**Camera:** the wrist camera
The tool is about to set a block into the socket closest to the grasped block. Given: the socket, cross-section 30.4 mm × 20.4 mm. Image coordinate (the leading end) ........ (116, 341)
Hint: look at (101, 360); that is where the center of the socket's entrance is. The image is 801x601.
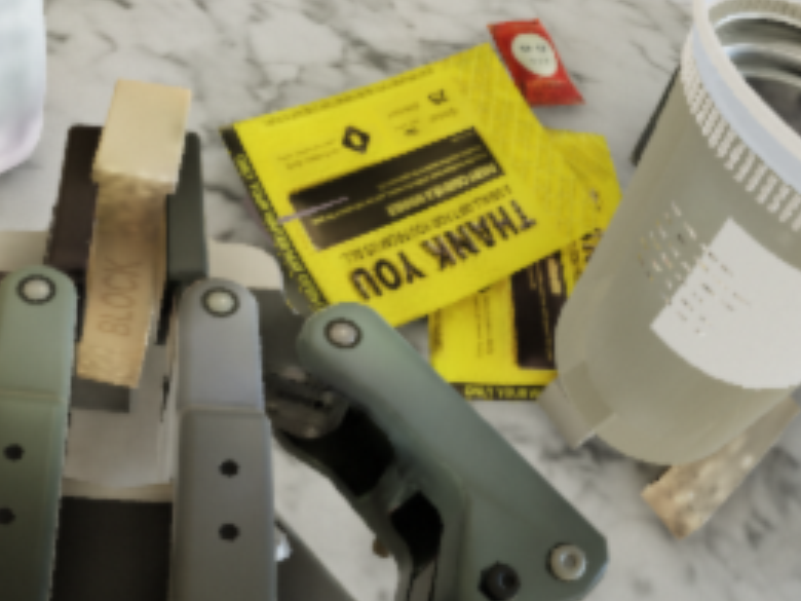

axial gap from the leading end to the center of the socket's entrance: 17 mm
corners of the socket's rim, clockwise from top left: (68, 310), (143, 316), (136, 413), (55, 406)

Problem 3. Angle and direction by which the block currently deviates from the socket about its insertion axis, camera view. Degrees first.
7° clockwise

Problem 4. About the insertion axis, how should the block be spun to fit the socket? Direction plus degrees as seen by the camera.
CCW 7°
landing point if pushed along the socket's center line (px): (111, 375)
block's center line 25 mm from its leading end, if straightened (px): (124, 283)

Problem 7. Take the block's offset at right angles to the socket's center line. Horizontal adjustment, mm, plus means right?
-3 mm

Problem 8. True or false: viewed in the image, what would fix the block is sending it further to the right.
False

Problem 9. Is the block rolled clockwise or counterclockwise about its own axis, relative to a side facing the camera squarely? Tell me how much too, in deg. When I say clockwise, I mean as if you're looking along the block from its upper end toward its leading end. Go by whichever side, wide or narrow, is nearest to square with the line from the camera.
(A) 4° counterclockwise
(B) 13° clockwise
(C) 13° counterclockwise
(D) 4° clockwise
D

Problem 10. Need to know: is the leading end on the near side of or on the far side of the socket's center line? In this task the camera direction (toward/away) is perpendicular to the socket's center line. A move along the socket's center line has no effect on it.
near side

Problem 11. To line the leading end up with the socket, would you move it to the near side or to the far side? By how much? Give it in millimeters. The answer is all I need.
4 mm to the far side

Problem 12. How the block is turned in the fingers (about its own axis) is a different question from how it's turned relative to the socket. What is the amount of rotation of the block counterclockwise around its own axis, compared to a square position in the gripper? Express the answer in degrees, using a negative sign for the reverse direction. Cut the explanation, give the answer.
-8
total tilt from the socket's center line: 1°
